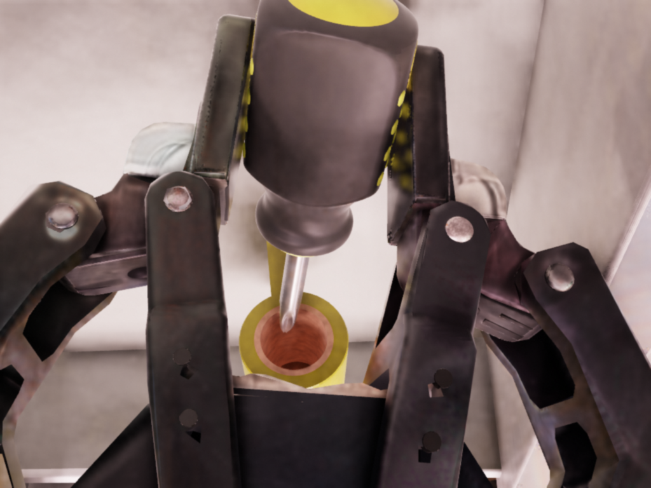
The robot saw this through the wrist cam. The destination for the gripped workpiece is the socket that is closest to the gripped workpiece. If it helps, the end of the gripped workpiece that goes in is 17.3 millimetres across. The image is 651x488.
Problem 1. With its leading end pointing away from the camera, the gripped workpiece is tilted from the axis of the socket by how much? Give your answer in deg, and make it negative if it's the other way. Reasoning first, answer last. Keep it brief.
If it were straight, the gripped workpiece would be seen about 26° from end-on
It's seen about 39° from end-on
Its rear end leans 39 - 26 = 13° away from the camera, so its leading end points towards the camera
So: -13
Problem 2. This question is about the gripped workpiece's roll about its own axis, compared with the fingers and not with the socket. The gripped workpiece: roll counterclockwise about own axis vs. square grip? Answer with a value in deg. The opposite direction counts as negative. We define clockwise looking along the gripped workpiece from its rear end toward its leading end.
+3
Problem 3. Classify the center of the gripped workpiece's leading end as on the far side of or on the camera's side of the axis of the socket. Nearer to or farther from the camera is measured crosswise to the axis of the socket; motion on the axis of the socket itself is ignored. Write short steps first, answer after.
Leading end at (285, 331), socket at (293, 338)
Gap along the axis ≈ 0.5 mm
Pushed straight in, it lands at (285, 331)
Its miss has a component of 7.1 px away from the camera
Scale that way ≈ 3.09 px/mm
Offset = 7.1 / 3.09 = 2.3 mm
So: Far side
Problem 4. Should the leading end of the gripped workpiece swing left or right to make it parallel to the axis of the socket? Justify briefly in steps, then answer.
Leading end at (285, 331)
50 mm back along its center line: (307, 199)
If it were straight, that would be at (277, 233)
The difference has a component of 32.7 px right
At about 4.26 px/mm, that's 32.7 / 4.26 = 7.7 mm
Its rear end leans asin(7.7 / 50) = 9° that way, so its leading end points left
So: Right
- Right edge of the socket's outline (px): (327, 335)
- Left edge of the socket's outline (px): (259, 340)
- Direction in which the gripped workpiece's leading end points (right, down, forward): [-0.15, 0.72, 0.67]
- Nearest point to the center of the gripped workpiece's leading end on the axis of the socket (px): (293, 337)
